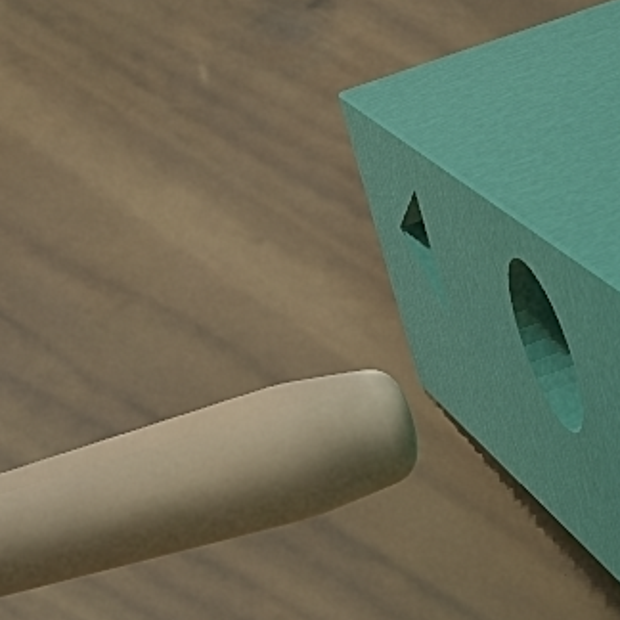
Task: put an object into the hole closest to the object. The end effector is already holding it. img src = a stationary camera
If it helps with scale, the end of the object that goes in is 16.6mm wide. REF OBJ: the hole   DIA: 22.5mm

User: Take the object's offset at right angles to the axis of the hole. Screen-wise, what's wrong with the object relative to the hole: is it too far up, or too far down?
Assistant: It's too far down on the screen.
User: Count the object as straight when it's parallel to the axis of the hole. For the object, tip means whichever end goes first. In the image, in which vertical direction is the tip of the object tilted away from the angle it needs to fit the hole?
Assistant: Down
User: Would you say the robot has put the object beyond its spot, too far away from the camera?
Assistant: Yes
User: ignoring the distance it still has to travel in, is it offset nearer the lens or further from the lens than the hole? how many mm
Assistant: further from the lens, 2.6 mm
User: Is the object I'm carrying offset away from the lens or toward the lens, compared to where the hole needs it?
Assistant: It's offset away from the lens.
